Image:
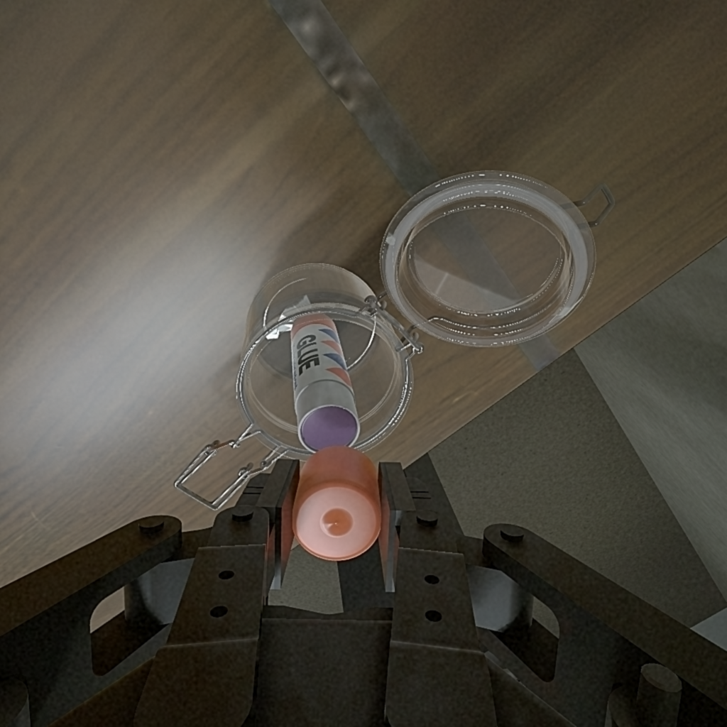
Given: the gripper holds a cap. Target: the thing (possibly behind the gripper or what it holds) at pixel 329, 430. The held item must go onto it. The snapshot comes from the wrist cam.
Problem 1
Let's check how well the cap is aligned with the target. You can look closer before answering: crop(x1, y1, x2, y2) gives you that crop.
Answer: crop(170, 330, 420, 580)
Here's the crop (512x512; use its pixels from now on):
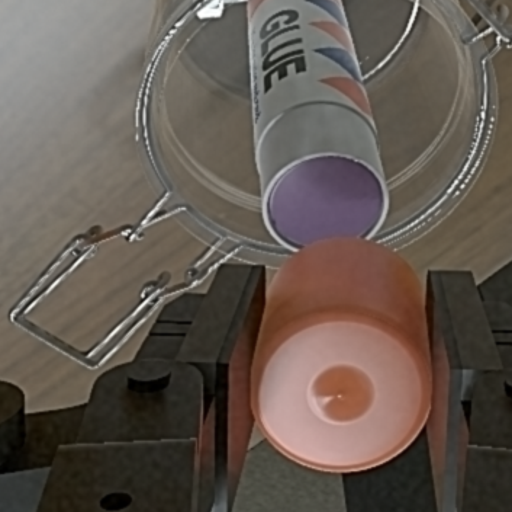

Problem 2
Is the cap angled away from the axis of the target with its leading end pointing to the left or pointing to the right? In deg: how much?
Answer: right, 6°

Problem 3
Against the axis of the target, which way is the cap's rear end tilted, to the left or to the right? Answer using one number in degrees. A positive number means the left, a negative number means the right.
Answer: 6

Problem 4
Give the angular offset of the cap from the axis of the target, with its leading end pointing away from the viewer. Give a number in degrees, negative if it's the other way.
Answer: 15

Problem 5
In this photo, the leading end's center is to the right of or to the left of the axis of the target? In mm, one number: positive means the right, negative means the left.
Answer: 0.5
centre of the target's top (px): [326, 206]
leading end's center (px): [345, 311]
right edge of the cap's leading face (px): [425, 300]
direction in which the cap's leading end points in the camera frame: [-0.02, -0.23, 0.97]
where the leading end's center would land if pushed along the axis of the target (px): [328, 205]
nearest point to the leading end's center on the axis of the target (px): [343, 312]
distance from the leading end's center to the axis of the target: 0.5 mm
